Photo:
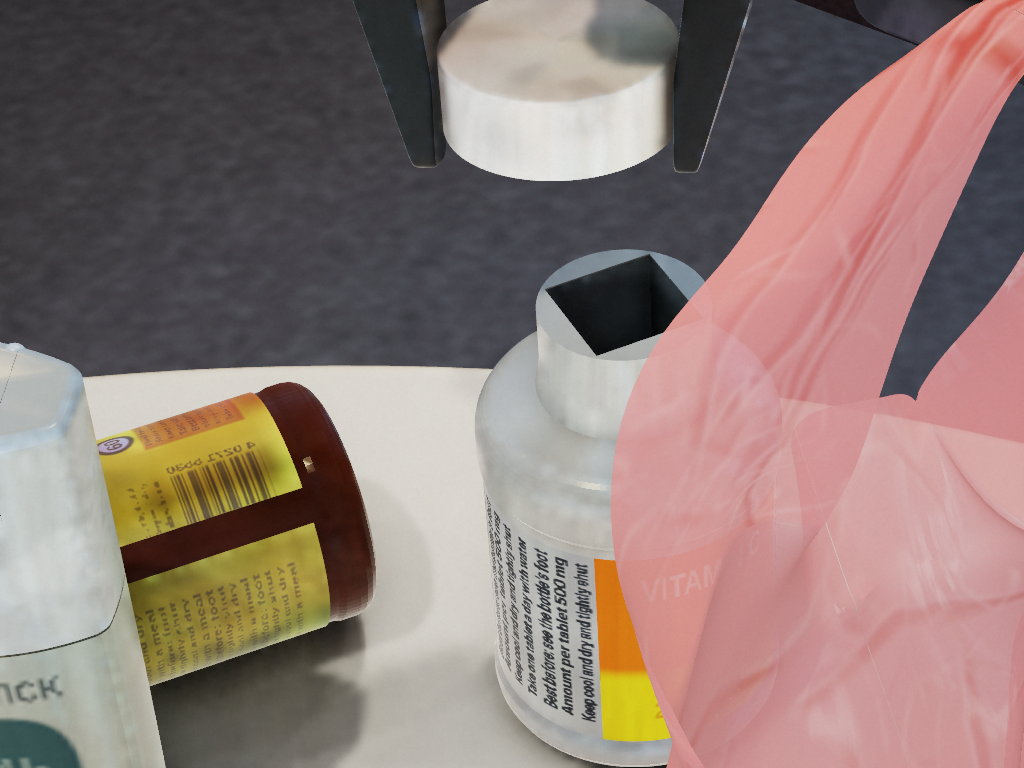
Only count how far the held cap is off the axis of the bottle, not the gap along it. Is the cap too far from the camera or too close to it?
Too close to the camera, by 2.9 mm.

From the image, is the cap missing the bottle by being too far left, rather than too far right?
Yes

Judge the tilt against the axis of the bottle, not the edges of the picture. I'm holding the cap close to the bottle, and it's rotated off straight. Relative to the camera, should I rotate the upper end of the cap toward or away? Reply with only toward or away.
toward

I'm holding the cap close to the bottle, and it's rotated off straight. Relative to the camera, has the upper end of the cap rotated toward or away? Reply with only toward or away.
away
